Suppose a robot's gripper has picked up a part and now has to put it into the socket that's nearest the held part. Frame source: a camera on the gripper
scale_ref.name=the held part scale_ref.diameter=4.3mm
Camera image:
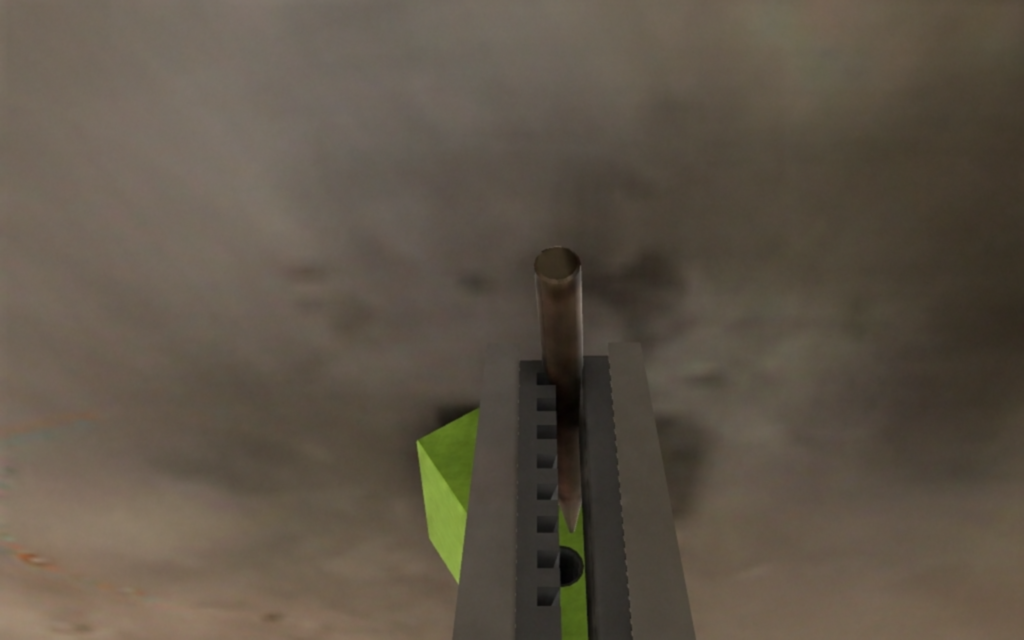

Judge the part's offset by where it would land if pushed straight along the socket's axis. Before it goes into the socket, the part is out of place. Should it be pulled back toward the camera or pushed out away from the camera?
Pulled back
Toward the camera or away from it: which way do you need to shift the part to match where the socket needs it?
Toward
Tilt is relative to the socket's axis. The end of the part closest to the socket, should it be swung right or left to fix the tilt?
It should be swung left.
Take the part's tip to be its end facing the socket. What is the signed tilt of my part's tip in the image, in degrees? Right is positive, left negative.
2.9°
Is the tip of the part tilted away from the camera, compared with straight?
Yes
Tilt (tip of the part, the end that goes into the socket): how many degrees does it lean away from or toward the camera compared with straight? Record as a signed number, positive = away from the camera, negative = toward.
7.1°
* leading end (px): [571, 530]
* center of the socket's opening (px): [561, 566]
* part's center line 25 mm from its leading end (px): [567, 453]
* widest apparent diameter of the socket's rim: 40 px
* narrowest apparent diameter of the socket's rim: 35 px
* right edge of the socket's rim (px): [580, 567]
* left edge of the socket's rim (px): [541, 564]
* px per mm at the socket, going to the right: 7.0
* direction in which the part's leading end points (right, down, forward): [0.07, 0.54, 0.84]
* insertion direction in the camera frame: [0.01, 0.64, 0.77]
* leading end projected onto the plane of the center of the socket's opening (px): [570, 543]
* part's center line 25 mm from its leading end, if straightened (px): [579, 432]
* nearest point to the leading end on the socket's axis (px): [561, 553]
